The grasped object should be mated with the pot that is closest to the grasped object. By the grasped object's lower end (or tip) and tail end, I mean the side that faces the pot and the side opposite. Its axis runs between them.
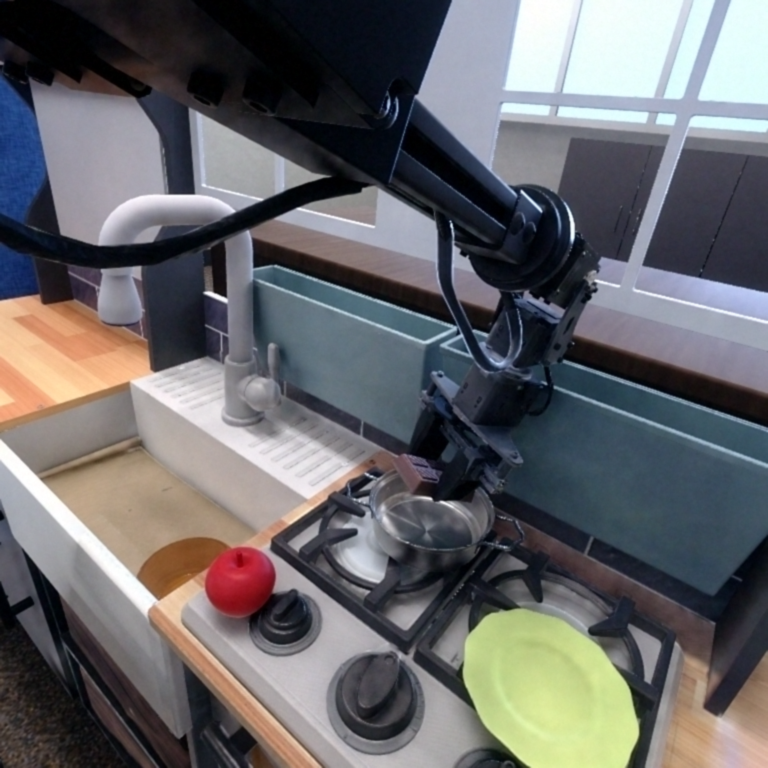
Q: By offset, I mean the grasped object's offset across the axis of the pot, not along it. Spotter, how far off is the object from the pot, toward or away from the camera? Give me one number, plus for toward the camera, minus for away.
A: +10.0 mm
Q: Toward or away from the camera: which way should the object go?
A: Away from the camera
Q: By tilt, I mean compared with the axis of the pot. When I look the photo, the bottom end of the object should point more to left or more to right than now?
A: right
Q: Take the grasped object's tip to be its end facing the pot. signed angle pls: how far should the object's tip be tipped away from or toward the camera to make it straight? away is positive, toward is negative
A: +12°
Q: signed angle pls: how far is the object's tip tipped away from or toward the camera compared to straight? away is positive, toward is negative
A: -12°
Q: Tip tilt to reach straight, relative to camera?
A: 12° away from the camera.
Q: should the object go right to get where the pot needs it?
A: yes
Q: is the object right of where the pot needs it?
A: no
